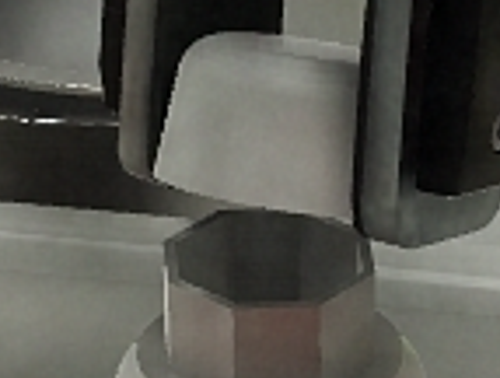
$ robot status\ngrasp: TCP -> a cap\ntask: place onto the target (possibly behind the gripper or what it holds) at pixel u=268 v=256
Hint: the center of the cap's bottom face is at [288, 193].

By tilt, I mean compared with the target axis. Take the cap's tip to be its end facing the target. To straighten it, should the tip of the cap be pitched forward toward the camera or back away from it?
The tip should be pitched back away from the camera.
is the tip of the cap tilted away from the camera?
no
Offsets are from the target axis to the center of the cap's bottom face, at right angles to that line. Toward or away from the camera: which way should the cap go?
Away from the camera
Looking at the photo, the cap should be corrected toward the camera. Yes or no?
No
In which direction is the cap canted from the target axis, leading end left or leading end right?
left
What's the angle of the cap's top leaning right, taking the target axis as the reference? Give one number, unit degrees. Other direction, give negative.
9.1
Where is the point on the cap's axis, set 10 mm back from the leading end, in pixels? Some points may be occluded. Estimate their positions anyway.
[300, 109]
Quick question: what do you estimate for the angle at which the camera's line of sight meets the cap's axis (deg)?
82.5
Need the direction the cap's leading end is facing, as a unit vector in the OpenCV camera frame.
[-0.14, 0.98, 0.10]
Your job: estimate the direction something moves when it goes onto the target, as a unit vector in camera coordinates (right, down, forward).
[0.02, 0.90, 0.44]
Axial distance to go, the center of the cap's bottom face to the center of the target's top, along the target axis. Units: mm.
9.6 mm
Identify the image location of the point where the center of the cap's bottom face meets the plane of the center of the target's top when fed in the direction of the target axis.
[288, 264]
